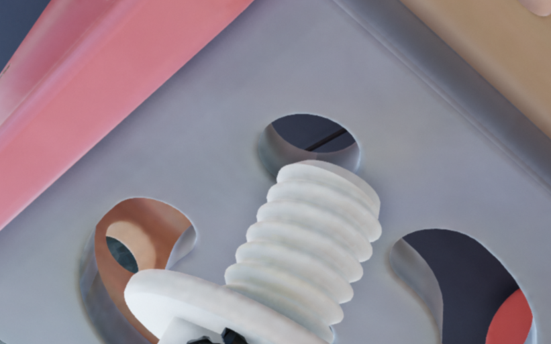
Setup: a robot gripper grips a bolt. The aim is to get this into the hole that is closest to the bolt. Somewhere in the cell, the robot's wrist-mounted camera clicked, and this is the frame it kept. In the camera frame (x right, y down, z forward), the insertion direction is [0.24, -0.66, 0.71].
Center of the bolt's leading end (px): [333, 185]
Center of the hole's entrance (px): [308, 154]
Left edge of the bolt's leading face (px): [285, 164]
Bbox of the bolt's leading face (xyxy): [286, 153, 383, 215]
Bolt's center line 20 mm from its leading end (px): [266, 320]
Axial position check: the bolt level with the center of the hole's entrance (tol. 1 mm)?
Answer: No
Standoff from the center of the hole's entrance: 14.5 mm
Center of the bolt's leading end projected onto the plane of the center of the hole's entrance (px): [347, 114]
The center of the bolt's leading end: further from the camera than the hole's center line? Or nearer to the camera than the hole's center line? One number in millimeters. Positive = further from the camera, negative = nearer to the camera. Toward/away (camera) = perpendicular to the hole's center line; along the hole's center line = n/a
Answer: -9.6
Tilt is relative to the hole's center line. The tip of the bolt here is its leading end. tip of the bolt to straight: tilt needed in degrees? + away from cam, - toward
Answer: +18°
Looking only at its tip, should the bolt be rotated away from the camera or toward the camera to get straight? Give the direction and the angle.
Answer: Away from the camera, 18°
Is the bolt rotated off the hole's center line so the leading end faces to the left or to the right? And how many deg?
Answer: Right, 13°
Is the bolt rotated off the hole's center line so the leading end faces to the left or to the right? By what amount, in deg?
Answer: Right, 13°
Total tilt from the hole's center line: 22°
